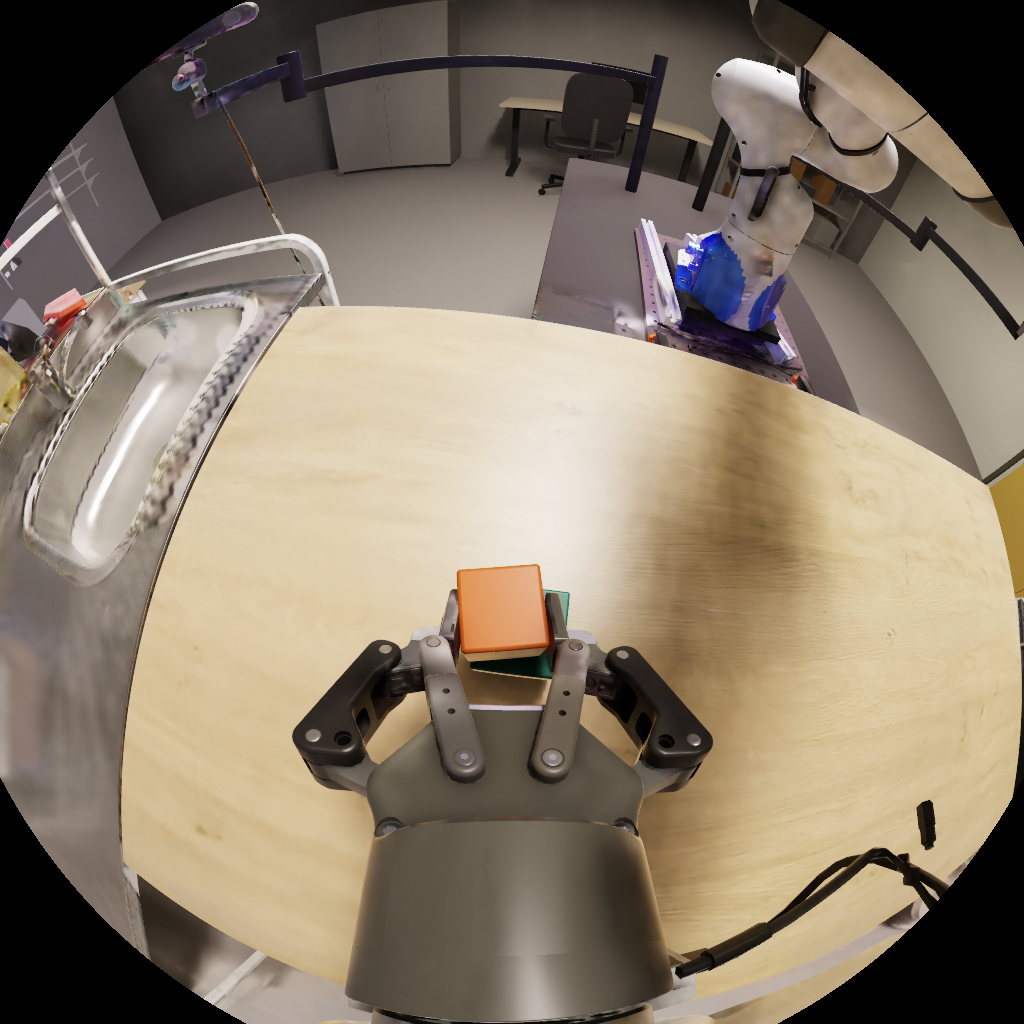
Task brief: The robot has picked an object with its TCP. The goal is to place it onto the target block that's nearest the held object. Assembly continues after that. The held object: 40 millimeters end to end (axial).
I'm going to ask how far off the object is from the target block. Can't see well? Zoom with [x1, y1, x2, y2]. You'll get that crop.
[350, 500, 580, 730]
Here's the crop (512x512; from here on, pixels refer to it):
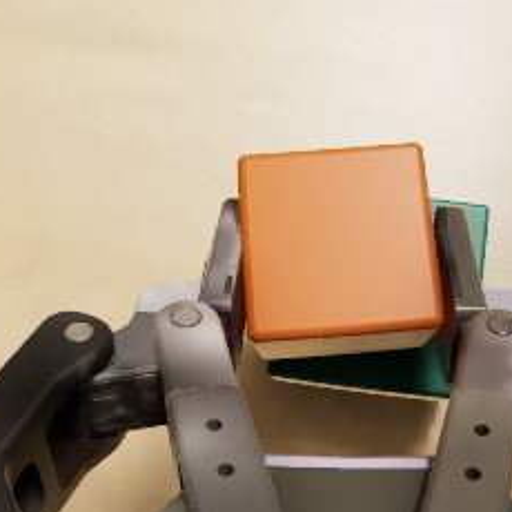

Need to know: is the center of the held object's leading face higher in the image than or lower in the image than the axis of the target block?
Higher

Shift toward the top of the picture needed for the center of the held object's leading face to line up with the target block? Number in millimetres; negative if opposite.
-2.8

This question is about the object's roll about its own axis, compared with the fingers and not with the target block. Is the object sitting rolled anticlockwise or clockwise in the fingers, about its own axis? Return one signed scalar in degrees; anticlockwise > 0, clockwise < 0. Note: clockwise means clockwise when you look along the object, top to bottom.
6

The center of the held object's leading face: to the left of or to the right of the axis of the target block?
Left

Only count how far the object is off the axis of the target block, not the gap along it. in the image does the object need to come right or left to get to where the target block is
right

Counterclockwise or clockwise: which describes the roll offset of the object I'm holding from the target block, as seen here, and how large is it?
Counterclockwise, 13°.

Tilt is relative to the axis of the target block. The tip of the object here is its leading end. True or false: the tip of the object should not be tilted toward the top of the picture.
False

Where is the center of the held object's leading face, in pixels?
(335, 276)

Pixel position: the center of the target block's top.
(381, 289)

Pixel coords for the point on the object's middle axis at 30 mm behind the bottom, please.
(338, 249)

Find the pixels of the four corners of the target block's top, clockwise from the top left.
(295, 178), (491, 204), (471, 401), (264, 375)

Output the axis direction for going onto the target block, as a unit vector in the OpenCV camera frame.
[-0.05, 0.41, 0.91]

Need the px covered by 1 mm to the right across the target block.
4.0

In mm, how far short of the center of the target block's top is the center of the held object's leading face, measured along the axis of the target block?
Unclear from nearly end-on: probably 0 to 8 mm. A look from the side would settle it.

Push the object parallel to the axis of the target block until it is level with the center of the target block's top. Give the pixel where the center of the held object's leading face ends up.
(335, 278)

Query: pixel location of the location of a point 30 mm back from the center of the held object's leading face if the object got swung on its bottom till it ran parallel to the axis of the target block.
(339, 255)
